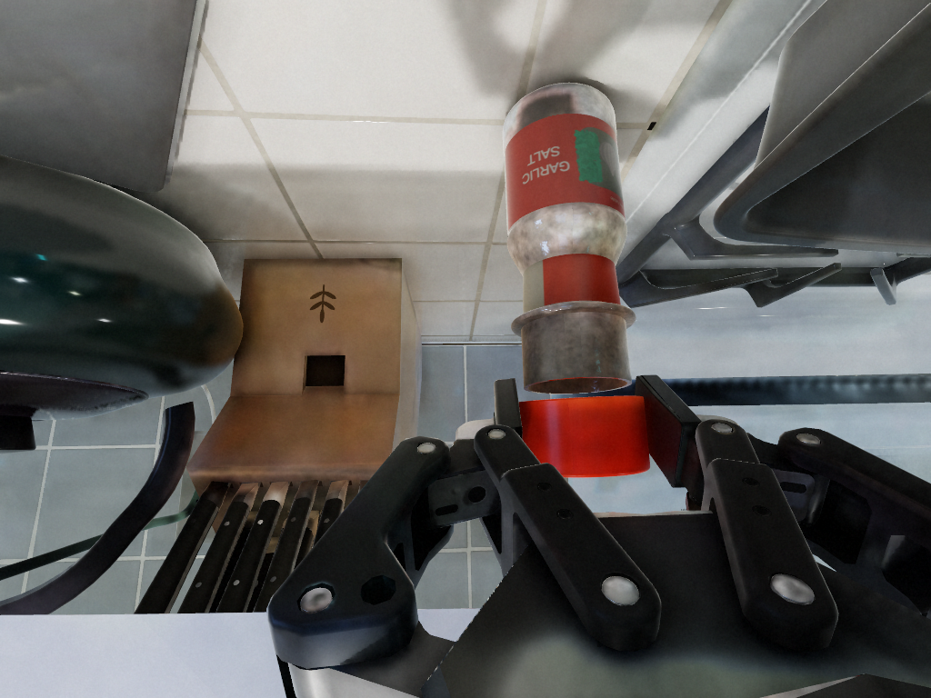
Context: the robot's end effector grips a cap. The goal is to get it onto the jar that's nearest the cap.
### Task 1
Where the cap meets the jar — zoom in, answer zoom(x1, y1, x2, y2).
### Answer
zoom(470, 360, 710, 600)
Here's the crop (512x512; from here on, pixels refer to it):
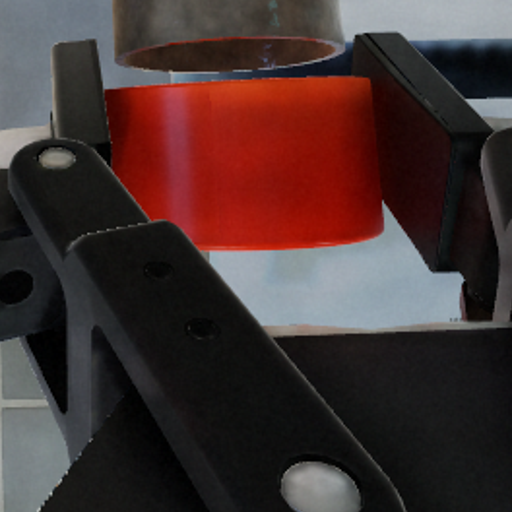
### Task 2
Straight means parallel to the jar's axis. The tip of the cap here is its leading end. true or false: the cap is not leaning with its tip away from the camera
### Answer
true
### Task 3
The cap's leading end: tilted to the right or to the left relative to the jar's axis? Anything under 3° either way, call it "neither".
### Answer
neither
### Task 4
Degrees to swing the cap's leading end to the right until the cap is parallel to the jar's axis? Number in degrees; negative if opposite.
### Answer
0
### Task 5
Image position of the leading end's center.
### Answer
x=229, y=85
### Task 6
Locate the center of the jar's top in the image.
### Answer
x=227, y=56
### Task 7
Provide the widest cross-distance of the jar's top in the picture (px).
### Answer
231
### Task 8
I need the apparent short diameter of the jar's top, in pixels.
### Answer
35
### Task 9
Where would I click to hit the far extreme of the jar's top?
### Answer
x=228, y=72
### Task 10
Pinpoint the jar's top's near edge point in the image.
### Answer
x=225, y=37
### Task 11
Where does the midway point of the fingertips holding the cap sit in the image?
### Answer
x=218, y=83
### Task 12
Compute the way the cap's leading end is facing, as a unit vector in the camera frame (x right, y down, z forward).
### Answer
[-0.04, -0.99, 0.15]
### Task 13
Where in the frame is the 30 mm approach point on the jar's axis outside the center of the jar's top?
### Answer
x=241, y=241
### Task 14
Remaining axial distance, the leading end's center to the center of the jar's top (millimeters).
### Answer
5.5 mm
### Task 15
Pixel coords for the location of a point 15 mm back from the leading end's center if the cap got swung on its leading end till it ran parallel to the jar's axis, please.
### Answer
x=236, y=180
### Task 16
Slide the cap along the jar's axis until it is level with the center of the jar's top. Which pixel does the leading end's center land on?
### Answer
x=226, y=51
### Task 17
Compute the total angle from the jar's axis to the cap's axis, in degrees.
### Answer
5
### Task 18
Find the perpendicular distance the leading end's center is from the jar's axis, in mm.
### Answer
5.9
